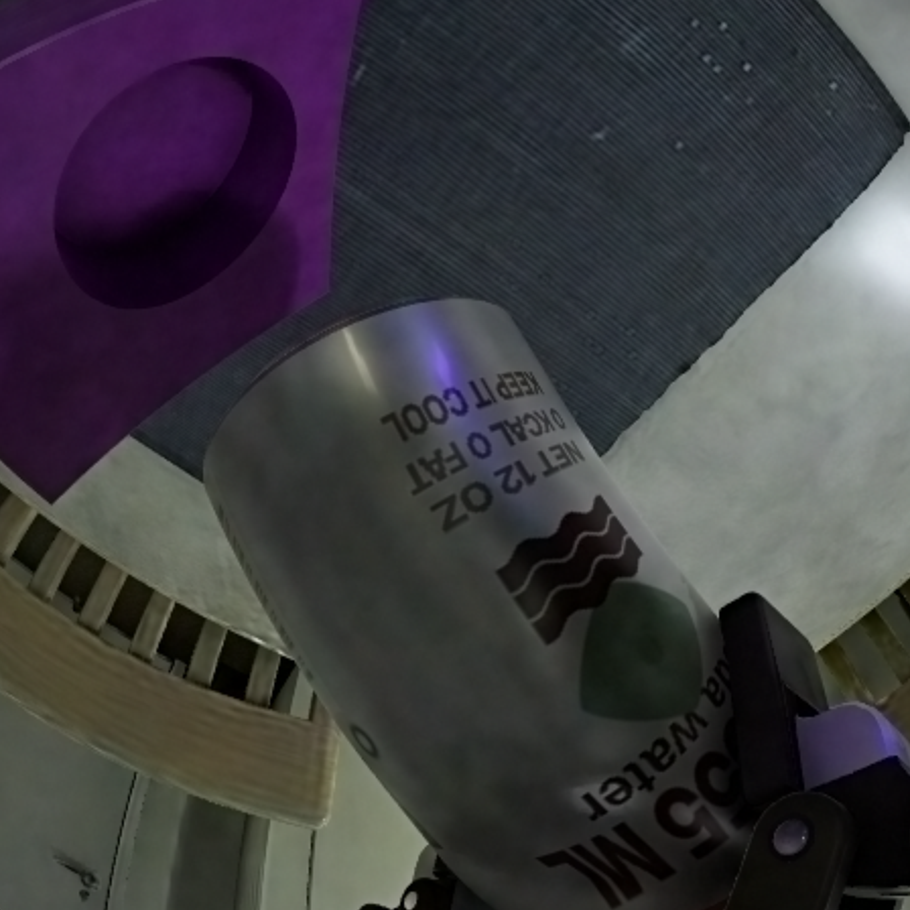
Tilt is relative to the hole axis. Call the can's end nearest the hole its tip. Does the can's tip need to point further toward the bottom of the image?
Yes

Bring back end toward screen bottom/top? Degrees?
Toward screen top, 13.2°

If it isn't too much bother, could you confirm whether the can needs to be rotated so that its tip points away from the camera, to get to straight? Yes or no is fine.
No

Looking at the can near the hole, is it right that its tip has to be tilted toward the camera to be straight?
Yes

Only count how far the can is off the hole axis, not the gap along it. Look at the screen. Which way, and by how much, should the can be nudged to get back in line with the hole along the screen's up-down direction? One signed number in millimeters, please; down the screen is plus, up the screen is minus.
+0.8 mm
